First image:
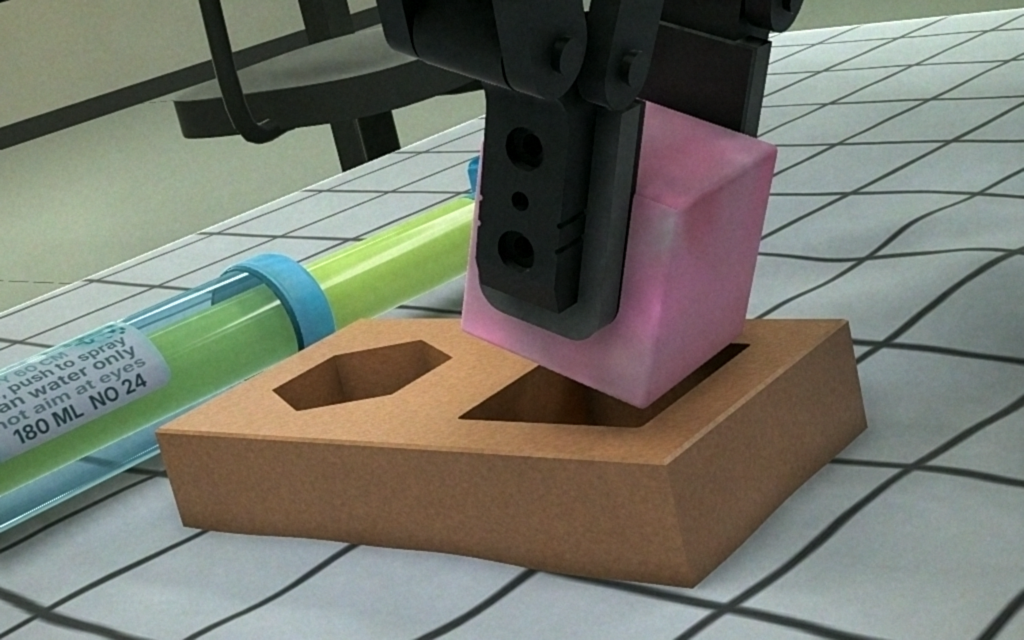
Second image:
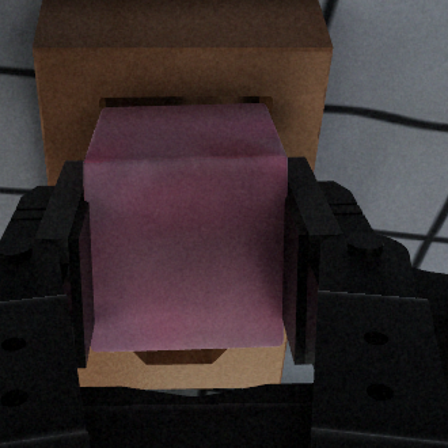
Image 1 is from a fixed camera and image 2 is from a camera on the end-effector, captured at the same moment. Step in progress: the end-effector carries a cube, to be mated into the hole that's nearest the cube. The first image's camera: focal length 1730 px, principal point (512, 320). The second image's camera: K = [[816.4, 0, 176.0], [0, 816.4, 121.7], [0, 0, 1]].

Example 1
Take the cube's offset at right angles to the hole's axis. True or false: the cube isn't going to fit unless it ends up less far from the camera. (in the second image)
False

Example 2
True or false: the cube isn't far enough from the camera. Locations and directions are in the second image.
True

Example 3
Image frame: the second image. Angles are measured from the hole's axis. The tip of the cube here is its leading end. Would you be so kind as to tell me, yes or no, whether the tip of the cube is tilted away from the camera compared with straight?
Yes

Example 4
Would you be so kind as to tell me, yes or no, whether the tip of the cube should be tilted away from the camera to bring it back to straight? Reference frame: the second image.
No

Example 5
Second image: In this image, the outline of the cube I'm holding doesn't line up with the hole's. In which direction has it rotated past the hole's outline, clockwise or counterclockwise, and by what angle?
Counterclockwise, 2°.

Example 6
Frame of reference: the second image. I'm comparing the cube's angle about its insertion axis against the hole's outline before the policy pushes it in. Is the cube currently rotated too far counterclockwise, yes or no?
Yes.
